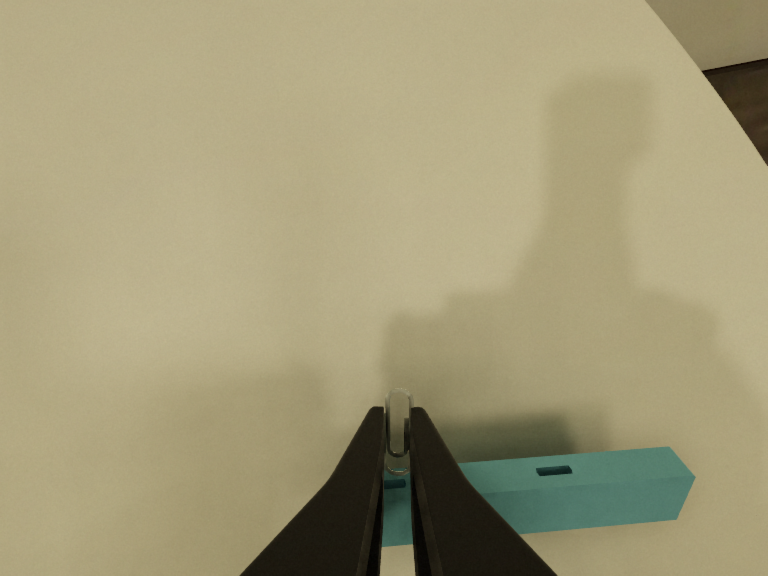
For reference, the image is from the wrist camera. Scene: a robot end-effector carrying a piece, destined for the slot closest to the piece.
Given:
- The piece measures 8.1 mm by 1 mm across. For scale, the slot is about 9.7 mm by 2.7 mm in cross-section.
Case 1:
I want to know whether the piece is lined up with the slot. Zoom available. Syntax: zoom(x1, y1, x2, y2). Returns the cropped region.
zoom(330, 350, 490, 510)
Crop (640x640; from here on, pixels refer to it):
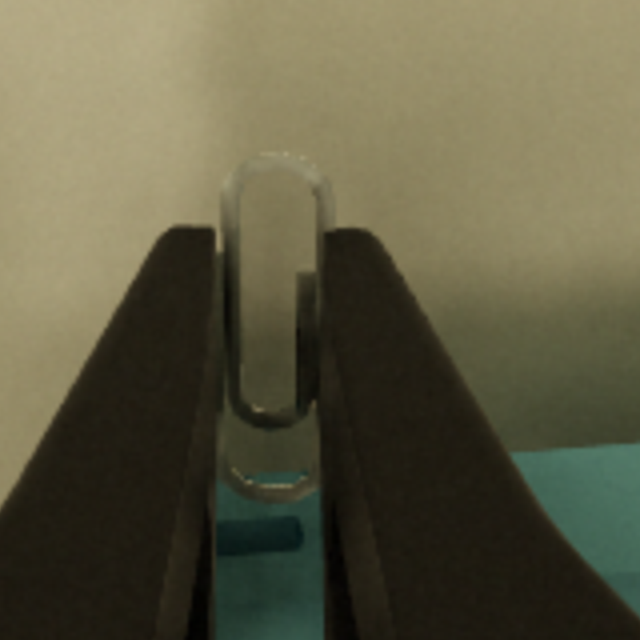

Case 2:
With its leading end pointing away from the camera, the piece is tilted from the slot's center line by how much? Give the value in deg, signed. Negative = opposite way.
-1

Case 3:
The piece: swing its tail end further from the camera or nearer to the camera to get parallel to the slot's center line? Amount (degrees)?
Nearer, 1°

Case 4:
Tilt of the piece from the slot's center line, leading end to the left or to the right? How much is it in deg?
0°

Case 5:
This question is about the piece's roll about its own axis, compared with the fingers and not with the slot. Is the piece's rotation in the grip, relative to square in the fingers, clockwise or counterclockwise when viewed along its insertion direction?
Clockwise

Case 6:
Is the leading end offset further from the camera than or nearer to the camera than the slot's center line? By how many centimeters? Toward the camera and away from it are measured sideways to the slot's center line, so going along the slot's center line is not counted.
Further, 0.2 cm

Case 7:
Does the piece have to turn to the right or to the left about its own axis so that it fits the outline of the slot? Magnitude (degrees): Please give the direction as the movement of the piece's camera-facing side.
Right, 11°

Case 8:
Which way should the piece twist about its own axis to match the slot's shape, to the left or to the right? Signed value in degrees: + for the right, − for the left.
11
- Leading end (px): (269, 501)
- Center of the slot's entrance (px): (230, 538)
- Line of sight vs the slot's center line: 39°
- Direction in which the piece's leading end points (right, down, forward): [0.01, 0.89, 0.45]
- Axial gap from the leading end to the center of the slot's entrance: 0.1 cm
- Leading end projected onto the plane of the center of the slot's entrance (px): (269, 510)
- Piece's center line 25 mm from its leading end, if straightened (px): (269, 211)
